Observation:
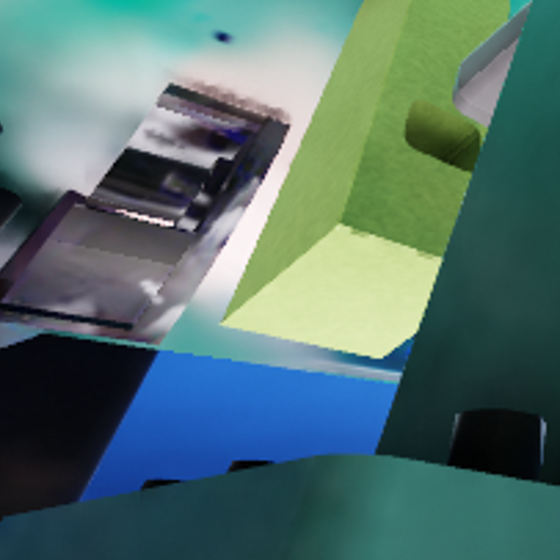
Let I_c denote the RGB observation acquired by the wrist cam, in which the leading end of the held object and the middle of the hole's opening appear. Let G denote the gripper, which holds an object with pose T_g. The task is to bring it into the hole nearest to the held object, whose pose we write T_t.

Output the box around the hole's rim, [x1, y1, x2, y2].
[400, 94, 482, 177]
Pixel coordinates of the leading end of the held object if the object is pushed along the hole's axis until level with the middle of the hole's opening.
(411, 165)
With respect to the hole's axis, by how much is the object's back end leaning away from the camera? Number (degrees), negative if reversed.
4
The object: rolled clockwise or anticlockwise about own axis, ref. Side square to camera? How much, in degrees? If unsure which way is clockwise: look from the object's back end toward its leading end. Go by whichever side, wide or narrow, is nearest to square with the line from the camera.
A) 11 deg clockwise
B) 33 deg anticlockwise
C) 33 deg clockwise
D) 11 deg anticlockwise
B
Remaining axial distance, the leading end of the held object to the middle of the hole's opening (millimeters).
21.5 mm
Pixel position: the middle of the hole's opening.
(445, 135)
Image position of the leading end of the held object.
(481, 107)
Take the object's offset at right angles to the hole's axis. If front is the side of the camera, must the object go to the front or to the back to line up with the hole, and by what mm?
To the back, 12.4 mm.
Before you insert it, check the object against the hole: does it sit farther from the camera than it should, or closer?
Closer
